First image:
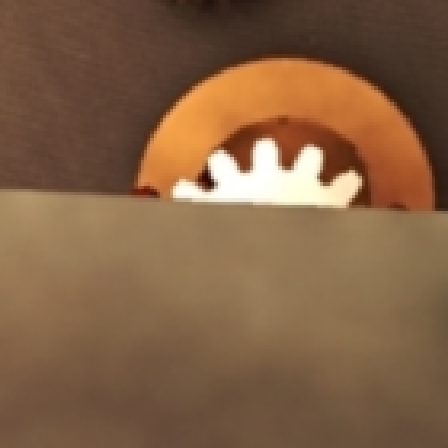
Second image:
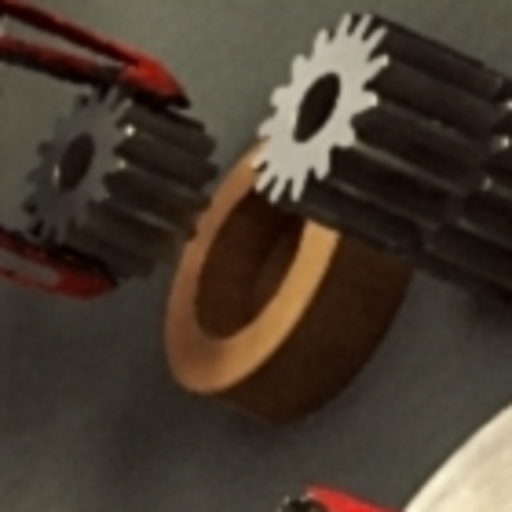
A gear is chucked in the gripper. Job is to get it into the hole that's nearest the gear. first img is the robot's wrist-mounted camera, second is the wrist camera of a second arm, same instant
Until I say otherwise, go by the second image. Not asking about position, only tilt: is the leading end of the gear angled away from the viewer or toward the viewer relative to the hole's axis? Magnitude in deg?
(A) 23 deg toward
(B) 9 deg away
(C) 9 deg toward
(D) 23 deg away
B

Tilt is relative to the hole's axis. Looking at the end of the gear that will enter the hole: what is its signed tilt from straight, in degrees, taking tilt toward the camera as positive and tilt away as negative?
-9°

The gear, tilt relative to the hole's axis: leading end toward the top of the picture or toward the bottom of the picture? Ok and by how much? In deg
0 deg

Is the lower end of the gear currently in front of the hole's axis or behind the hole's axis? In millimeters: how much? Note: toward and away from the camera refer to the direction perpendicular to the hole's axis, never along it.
Behind, 3 mm

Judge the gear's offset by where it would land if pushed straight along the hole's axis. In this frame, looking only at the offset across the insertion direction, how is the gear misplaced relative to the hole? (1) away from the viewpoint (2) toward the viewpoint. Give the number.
1

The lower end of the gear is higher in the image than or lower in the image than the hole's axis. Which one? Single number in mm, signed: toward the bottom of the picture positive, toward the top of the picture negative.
-3

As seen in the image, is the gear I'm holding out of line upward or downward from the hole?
upward
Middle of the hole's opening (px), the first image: (285, 211)
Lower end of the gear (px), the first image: (269, 248)
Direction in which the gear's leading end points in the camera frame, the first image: [0.00, -0.02, 1.00]
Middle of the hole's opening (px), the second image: (248, 255)
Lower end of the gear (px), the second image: (160, 201)
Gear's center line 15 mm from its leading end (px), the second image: (109, 178)
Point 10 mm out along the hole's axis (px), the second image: (212, 239)
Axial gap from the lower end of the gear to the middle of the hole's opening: 24 mm
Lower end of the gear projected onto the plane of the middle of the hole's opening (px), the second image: (249, 240)
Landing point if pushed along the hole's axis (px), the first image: (269, 223)
